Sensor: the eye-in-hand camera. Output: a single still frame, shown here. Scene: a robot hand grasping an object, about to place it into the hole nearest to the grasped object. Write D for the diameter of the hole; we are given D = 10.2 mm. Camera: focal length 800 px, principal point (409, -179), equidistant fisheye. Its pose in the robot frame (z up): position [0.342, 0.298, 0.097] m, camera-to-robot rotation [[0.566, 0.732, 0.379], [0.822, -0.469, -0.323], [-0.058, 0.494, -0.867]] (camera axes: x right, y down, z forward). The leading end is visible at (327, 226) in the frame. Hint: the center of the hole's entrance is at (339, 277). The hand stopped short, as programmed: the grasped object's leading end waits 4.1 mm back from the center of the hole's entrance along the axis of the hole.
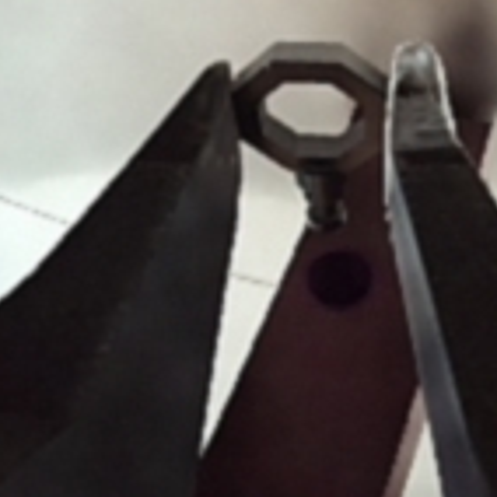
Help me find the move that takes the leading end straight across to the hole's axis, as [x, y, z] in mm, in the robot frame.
[1.3, 1.9, 7.0]

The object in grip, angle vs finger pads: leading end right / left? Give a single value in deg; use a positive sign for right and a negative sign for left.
-0.3

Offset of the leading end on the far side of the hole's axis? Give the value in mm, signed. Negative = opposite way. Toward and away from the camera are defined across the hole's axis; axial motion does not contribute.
7.4

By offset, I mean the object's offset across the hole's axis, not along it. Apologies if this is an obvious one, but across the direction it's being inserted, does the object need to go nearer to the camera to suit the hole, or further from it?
nearer

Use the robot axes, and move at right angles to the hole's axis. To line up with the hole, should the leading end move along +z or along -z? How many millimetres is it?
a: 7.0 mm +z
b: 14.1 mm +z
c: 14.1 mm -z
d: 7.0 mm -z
a

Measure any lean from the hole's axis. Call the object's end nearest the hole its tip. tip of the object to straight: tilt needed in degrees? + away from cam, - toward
+6.2°

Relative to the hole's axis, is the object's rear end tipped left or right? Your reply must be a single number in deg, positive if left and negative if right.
-2.1

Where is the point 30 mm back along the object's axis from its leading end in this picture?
(311, 88)

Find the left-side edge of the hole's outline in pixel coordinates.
(306, 283)

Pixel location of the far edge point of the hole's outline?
(333, 250)

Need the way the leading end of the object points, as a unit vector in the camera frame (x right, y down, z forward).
[0.01, 0.92, 0.39]

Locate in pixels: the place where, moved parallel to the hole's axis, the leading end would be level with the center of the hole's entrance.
(329, 239)

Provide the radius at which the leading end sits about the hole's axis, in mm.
7.4 mm

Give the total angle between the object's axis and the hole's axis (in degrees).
6.6°
